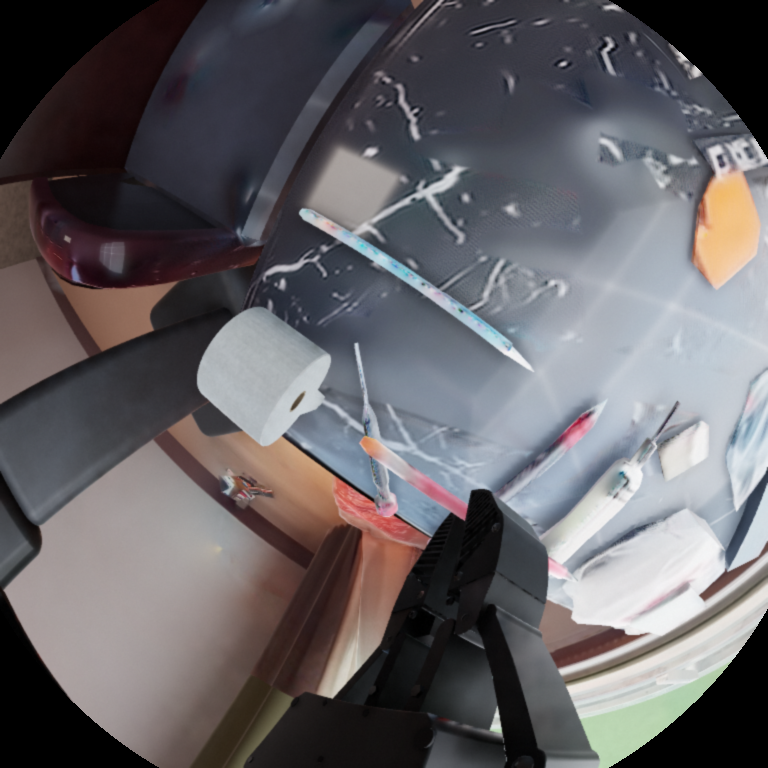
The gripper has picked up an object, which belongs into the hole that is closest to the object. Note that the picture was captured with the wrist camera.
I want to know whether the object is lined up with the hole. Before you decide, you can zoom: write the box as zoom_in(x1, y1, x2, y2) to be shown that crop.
zoom_in(240, 350, 400, 510)
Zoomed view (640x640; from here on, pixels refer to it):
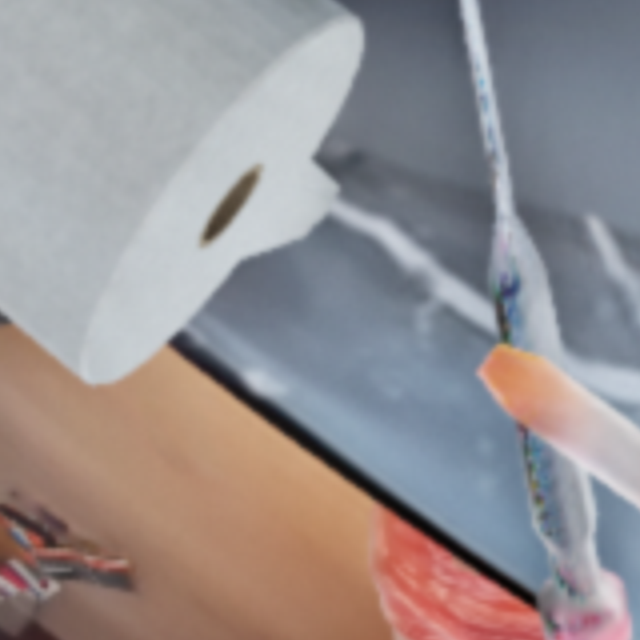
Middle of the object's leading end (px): (488, 357)
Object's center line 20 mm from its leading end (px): (630, 462)
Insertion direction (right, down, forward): [-0.81, -0.58, 0.02]
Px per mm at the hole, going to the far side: 1.8
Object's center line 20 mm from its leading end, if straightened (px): (633, 458)
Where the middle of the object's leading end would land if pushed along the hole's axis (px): (246, 180)

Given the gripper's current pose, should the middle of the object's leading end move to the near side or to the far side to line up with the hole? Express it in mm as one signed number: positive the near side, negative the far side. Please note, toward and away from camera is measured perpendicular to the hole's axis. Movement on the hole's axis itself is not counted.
-1.7

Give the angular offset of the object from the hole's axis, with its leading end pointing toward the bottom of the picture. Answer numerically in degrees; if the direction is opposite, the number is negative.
-1
